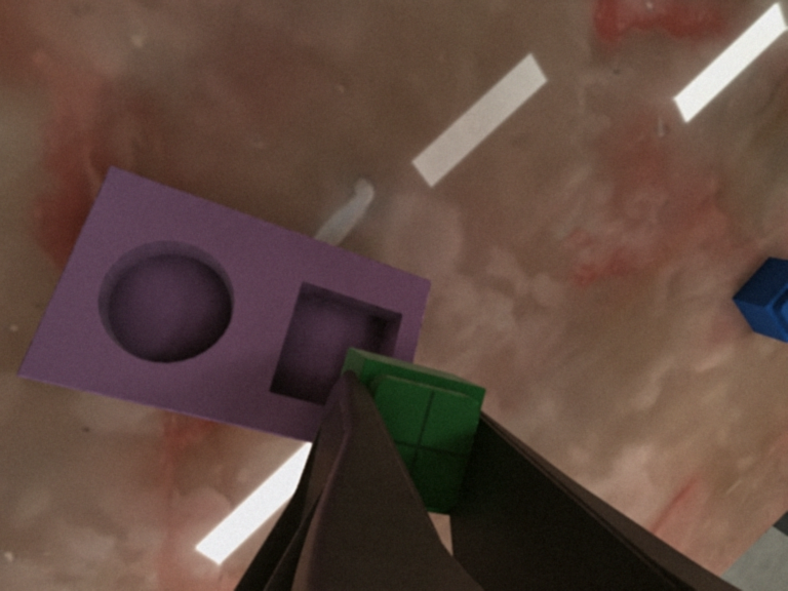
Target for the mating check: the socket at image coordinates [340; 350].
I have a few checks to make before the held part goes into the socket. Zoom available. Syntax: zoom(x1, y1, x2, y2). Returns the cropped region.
zoom(210, 150, 640, 580)
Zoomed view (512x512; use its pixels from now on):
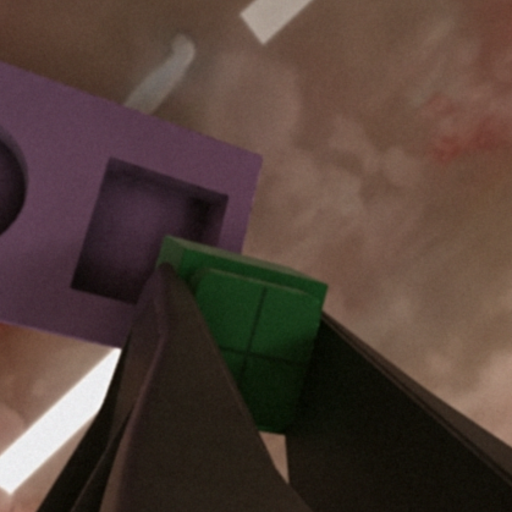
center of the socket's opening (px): [154, 238]
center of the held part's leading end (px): [211, 319]
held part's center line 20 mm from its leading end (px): [240, 347]
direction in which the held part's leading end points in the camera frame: [-0.29, -0.03, 0.96]
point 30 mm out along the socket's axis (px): [193, 228]
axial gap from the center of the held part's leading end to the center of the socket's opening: 11.5 mm
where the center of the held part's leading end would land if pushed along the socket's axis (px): [194, 316]
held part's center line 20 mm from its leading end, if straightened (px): [246, 324]
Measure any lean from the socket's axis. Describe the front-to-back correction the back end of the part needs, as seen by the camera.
Leaning away from the camera
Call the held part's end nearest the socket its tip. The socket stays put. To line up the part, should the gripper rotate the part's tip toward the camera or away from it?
Rotate the tip 4° toward the camera.
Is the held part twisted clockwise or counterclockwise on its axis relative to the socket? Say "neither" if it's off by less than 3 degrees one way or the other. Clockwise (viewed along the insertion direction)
neither
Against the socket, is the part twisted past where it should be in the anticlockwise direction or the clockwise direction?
anticlockwise
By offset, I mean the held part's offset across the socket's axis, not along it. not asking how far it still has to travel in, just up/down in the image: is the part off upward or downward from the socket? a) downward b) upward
a
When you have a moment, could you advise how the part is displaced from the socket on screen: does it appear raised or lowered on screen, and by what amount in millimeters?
Lowered, 19.1 mm
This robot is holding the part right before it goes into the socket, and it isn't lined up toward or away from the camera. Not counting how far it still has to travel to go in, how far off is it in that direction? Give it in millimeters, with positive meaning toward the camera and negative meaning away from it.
-9.9 mm
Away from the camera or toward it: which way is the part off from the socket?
away
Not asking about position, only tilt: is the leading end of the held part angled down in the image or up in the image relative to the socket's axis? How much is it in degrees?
up, 12 degrees
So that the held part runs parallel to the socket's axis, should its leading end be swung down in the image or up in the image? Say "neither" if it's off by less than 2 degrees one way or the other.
down
